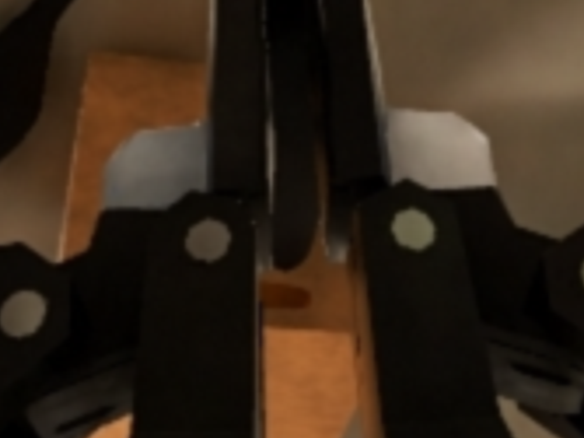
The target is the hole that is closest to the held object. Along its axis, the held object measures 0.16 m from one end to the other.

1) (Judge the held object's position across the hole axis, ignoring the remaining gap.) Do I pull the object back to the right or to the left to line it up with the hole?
left

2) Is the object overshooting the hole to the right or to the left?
right

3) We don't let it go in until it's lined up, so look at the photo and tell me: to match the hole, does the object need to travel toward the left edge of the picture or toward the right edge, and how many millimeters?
Toward the left edge, 1.0 mm

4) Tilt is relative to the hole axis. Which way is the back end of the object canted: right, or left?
It's canted left.

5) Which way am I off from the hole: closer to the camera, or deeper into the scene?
Deeper into the scene.

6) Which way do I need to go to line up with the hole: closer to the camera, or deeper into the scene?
Closer to the camera.
